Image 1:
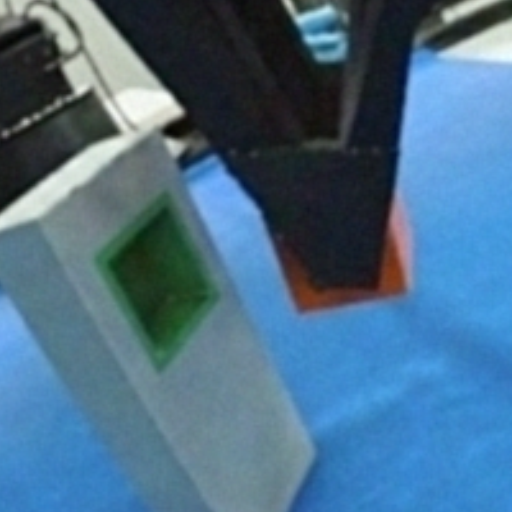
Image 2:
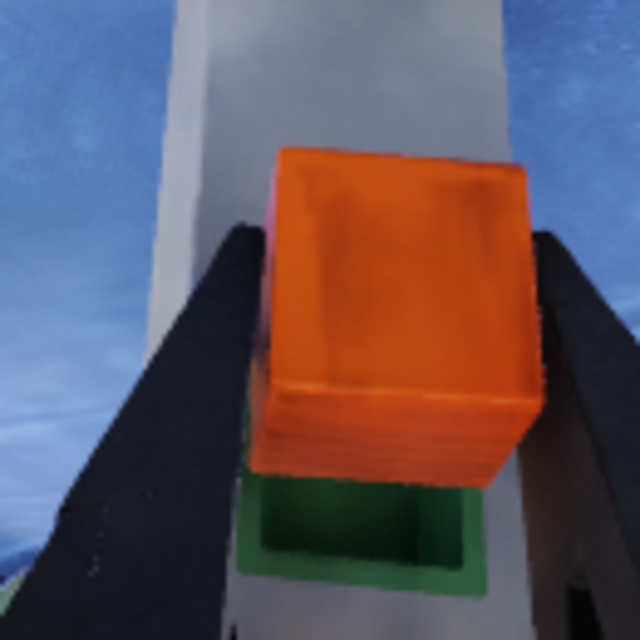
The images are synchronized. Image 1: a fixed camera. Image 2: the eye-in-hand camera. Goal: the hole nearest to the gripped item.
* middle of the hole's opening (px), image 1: [163, 279]
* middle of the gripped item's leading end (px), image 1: [288, 239]
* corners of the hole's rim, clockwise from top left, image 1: [106, 262], [166, 204], [211, 293], [160, 358]
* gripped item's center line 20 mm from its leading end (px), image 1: [376, 219]
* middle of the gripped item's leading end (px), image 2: [369, 364]
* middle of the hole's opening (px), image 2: [364, 449]
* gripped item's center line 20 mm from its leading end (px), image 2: [398, 288]
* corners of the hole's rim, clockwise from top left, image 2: [268, 333], [456, 360], [464, 571], [260, 548]
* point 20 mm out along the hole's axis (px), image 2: [425, 405]
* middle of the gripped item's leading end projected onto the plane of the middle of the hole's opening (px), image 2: [285, 434]
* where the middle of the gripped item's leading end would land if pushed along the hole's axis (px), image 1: [185, 257]
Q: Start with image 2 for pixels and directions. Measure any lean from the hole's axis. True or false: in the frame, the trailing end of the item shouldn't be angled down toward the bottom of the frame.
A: False
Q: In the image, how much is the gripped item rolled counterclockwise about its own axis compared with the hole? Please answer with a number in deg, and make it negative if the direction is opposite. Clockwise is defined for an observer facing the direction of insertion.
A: -1
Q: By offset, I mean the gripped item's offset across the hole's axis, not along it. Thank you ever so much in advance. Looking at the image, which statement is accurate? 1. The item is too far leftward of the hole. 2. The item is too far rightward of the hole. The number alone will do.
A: 1
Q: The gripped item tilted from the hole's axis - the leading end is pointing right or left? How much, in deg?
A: right, 13°
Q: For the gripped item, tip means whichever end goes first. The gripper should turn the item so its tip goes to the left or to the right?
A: So the tip goes to the left.
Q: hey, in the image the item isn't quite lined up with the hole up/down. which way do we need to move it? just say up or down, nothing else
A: down
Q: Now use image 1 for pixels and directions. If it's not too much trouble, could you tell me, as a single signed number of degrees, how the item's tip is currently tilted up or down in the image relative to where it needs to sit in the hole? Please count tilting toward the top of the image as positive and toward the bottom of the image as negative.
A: -3°
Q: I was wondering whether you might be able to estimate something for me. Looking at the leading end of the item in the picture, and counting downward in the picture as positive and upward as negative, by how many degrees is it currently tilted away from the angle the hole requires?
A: +3°
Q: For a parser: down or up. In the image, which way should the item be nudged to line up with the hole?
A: down
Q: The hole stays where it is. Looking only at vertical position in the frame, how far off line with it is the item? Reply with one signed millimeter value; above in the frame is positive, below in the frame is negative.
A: +4.1 mm
